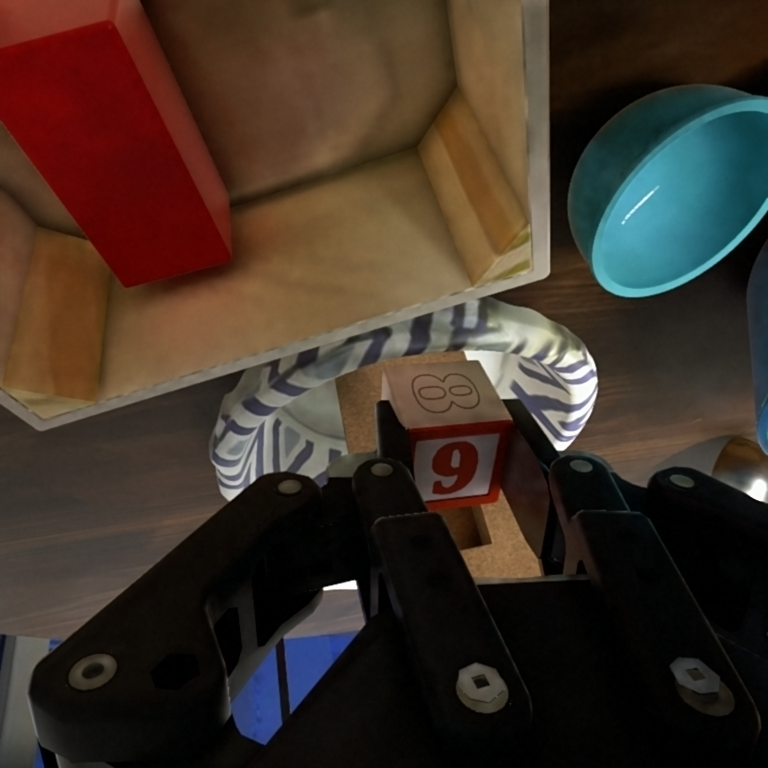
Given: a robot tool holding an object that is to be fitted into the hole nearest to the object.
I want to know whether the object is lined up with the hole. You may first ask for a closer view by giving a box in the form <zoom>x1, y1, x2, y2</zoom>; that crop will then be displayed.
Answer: <zoom>280, 330, 580, 630</zoom>
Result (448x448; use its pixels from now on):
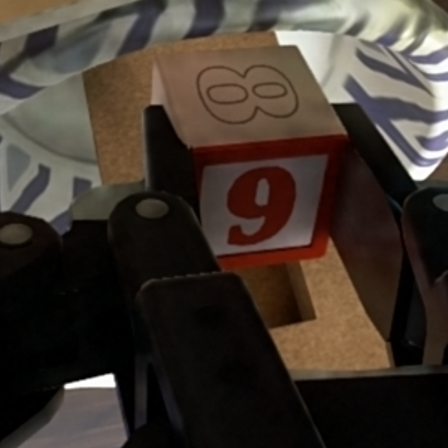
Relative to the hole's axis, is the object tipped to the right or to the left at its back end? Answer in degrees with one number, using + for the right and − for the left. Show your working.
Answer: Leading end at [231, 211]
20 mm back along its center line: [241, 131]
If it were straight, that would be at [233, 158]
The difference has a component of 8.0 px to the right
At about 5.57 px/mm, that's 8.0 / 5.57 = 1.4 mm
Its back end leans asin(1.4 / 20) = 4° that way, so its leading end points to the left
=> 4
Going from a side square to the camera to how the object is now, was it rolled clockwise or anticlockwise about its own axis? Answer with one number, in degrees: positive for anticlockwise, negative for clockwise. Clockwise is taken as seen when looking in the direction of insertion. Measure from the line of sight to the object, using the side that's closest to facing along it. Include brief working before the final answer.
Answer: Across its leading end, its midline runs from [160, 218] to [301, 203]
Square to the camera, that would run from [159, 201] to [305, 221]
So it's rolled about 20° anticlockwise
=> 20
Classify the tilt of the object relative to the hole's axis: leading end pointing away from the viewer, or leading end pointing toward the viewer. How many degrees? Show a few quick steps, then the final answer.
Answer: If it were straight, the object would be seen about 28° from end-on
It's seen about 47° from end-on
Its back end leans 47 - 28 = 19° away from the viewer, so its leading end points toward the viewer
=> toward, 19 deg
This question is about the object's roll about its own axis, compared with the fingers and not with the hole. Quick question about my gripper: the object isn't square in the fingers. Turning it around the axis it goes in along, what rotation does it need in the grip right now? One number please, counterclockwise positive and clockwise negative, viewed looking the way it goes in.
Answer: -8°
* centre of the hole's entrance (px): [231, 267]
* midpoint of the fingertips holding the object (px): [247, 153]
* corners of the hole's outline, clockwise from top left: [151, 219], [278, 193], [318, 319], [178, 348]
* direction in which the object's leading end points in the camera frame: [-0.04, 0.81, 0.58]
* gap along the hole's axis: 25.8 mm
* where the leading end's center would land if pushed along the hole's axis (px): [230, 266]
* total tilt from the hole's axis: 19 deg
